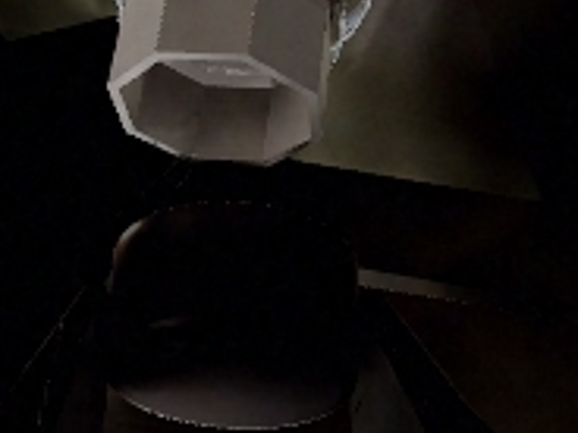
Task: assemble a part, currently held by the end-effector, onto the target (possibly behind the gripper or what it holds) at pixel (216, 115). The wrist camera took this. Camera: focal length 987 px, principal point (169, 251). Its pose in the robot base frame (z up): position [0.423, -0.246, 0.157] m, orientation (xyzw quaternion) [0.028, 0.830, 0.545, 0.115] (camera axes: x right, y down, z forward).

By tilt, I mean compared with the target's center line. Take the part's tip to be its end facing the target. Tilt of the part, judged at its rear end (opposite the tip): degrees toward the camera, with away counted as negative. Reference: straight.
8°
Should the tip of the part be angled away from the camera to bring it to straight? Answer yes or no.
no
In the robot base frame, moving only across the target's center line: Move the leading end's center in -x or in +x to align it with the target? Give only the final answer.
+x
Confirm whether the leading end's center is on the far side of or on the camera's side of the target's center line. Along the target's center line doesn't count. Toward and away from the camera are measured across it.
far side
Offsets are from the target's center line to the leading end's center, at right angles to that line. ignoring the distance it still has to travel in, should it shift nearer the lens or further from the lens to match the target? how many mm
nearer the lens, 16.8 mm
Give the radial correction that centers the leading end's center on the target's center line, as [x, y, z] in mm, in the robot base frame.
[2.8, -17.6, 0.0]
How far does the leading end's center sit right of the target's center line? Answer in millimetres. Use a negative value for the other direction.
6.1
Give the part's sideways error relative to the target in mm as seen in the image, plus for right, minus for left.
+6.1 mm
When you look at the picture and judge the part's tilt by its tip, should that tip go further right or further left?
The tip should go further right.
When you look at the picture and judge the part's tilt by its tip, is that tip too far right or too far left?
The tip is too far left.
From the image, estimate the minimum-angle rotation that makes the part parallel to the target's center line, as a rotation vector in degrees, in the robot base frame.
[-7, 5, 0]
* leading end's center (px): (235, 267)
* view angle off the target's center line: 60 degrees
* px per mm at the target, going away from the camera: 3.6
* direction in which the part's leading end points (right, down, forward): [0.10, -0.86, 0.51]
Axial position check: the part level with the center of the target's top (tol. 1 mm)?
no
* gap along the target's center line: 15.7 mm
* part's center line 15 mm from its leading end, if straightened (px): (221, 362)
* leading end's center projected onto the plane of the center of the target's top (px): (248, 175)
